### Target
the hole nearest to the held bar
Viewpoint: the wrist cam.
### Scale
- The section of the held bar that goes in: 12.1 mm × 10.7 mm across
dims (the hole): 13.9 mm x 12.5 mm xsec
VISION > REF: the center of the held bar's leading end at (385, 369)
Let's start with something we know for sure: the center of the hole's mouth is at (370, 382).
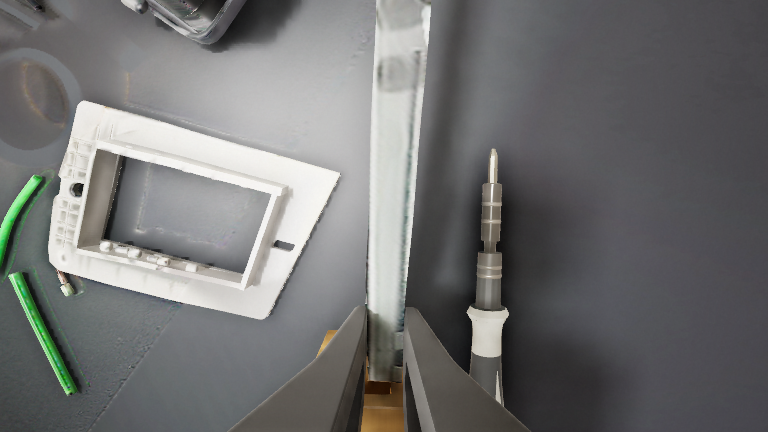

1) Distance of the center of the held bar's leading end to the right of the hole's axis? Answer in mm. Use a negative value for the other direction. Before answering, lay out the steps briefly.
Leading end at (385, 369), hole at (370, 382)
Gap along the axis ≈ 3.3 mm
Pushed straight in, it lands at (384, 379)
Its miss has a component of 14.3 px to the right
Scale that way ≈ 3.25 px/mm
Offset = 14.3 / 3.25 = 4.4 mm
Final answer: 4.4
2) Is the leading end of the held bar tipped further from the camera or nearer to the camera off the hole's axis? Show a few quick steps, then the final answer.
If it were straight, the held bar would be seen about 65° from end-on
It's seen about 47° from end-on
Its back end leans 65 - 47 = 18° nearer to the camera, so its leading end points further from the camera
Final answer: further
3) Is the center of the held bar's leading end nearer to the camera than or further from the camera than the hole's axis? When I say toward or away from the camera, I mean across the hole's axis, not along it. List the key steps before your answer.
Leading end at (385, 369), hole at (370, 382)
Gap along the axis ≈ 3.3 mm
Pushed straight in, it lands at (384, 379)
Its miss has a component of 3.5 px further from the camera
Scale that way ≈ 1.55 px/mm
Offset = 3.5 / 1.55 = 2.3 mm
Final answer: further
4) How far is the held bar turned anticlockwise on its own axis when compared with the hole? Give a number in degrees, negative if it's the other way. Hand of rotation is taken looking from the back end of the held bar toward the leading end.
-1
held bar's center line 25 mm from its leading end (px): (388, 301)
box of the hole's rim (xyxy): [347, 371, 391, 395]
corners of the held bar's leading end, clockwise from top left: (370, 354), (402, 356), (401, 385), (366, 383)
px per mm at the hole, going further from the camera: 1.6
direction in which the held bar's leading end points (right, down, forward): [-0.03, 0.92, 0.39]
